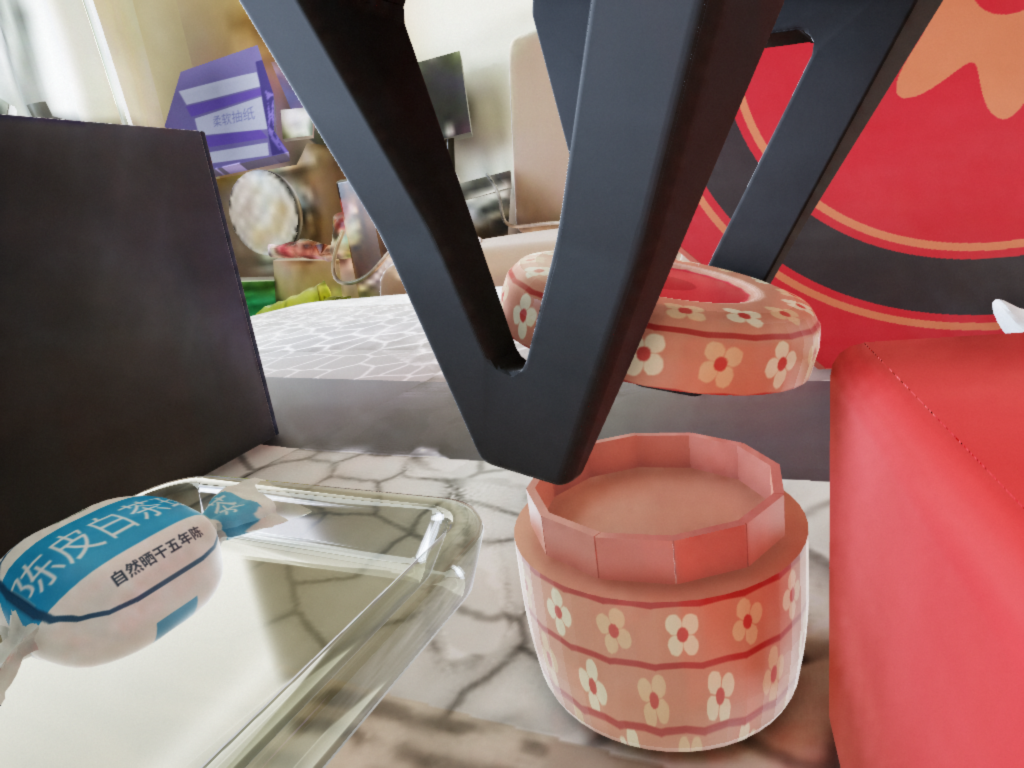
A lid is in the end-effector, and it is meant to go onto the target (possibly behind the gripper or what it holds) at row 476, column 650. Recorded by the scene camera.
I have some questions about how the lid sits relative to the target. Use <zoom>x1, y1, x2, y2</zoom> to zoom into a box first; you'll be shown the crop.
<zoom>400, 210, 880, 690</zoom>
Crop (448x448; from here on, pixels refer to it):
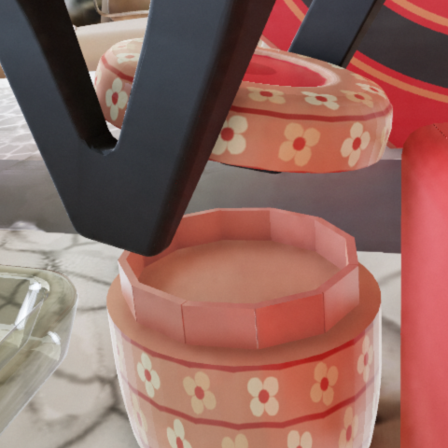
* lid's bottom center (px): (232, 116)
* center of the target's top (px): (233, 248)
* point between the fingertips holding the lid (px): (196, 199)
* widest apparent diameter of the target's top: 238 px
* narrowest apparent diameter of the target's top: 102 px
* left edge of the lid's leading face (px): (94, 93)
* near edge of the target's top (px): (237, 309)
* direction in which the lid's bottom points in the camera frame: [-0.12, 0.92, 0.37]
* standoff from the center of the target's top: 23 mm
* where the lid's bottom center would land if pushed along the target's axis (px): (242, 246)

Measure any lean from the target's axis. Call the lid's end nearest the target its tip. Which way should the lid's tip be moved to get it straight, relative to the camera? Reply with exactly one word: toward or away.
toward

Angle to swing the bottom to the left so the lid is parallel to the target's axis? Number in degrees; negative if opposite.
-15

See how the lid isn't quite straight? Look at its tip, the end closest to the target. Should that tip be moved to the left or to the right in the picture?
Right

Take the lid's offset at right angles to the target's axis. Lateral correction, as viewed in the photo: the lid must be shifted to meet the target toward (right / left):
Left

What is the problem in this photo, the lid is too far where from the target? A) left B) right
B

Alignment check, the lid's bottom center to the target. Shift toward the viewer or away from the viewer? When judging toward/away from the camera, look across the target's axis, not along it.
toward

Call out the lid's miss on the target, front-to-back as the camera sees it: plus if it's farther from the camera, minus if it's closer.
+1 mm
